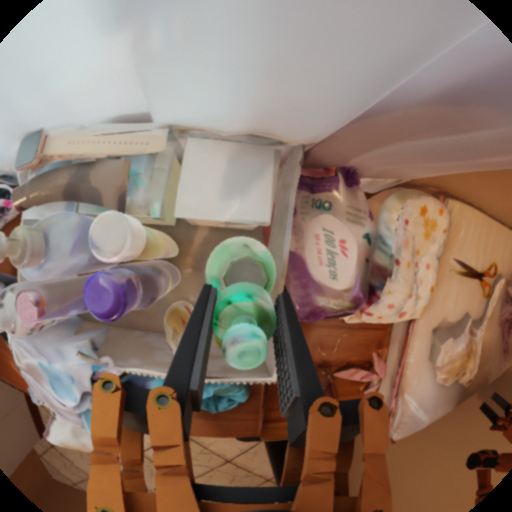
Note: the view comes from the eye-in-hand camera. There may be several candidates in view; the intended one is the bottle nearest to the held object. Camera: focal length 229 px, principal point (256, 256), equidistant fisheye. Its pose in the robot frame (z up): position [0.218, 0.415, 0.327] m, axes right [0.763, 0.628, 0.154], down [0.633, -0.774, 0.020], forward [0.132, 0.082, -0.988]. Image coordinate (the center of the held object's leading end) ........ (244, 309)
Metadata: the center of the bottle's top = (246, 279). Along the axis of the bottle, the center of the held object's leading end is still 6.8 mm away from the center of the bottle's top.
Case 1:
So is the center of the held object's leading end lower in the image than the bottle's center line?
yes

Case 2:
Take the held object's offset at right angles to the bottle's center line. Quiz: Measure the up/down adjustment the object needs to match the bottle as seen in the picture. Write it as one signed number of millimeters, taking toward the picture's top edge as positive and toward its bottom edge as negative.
+16 mm

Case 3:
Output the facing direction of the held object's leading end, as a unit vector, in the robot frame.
[-0.07, 0.25, -0.97]

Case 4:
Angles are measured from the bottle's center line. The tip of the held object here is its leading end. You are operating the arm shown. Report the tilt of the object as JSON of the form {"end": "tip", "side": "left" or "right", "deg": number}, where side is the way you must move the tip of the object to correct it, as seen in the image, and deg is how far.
{"end": "tip", "side": "left", "deg": 6}

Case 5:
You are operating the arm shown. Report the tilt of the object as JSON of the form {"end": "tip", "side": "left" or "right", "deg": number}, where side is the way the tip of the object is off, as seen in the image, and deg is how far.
{"end": "tip", "side": "right", "deg": 6}

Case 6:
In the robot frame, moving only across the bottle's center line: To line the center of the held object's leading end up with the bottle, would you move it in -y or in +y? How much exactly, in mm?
+y, 14 mm

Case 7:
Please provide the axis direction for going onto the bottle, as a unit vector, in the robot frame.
[0.00, 0.00, -1.00]

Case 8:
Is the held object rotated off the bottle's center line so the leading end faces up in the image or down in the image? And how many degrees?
up, 14°

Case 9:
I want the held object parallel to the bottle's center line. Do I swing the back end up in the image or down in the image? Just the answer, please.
up

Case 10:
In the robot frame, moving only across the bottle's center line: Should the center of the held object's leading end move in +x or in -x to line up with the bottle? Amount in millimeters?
-x, 9 mm
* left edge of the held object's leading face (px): (215, 308)
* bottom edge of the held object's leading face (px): (244, 333)
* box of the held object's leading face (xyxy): [215, 281, 273, 333]
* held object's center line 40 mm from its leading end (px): (244, 352)
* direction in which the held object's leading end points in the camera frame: [-0.05, -0.25, 0.97]
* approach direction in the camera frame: [-0.15, -0.02, 0.99]
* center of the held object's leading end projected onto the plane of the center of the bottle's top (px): (243, 306)
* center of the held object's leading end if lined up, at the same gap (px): (248, 280)
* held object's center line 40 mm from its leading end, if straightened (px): (254, 332)
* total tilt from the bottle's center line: 15°
